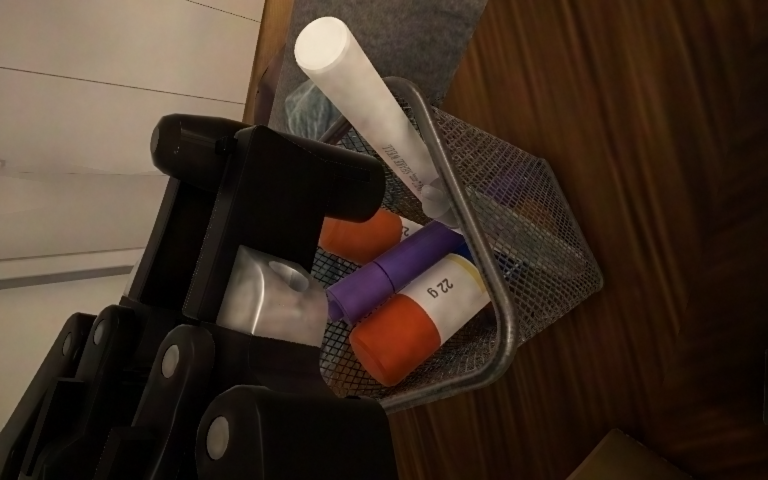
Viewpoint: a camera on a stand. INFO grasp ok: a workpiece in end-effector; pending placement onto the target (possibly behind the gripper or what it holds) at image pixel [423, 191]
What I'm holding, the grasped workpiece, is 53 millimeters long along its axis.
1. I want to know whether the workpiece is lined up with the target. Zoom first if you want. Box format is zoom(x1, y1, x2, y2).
zoom(310, 100, 480, 270)
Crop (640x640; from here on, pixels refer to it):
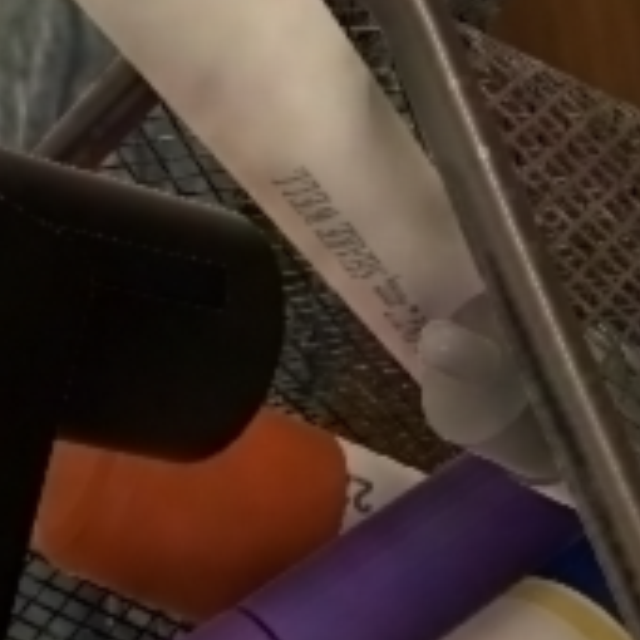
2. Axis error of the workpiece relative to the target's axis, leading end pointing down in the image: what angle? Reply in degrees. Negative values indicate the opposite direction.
9.3
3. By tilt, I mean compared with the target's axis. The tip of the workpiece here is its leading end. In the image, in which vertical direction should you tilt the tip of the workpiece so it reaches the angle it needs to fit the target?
Up
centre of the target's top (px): (428, 344)
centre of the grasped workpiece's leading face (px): (199, 337)
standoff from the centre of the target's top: 24.9 mm
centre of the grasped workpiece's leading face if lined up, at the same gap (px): (197, 339)
